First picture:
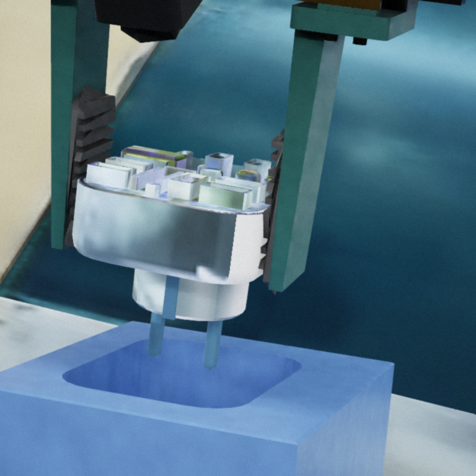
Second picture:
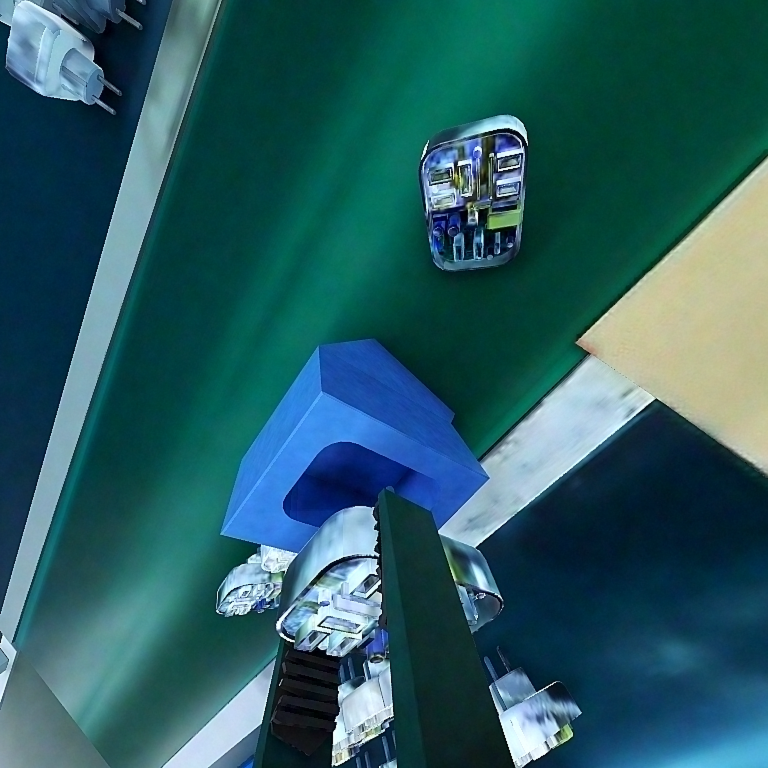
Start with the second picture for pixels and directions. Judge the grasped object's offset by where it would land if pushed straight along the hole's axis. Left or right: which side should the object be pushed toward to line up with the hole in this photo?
left
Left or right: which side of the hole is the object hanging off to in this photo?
right
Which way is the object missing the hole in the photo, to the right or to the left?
It's missing it to the right.
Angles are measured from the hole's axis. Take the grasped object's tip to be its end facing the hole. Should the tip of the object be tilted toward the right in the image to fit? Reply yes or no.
no
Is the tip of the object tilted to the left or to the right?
The tip is tilted to the right.
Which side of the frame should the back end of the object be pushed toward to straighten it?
Right
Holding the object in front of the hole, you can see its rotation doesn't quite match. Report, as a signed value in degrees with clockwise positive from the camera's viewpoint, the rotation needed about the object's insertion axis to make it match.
+2 degrees
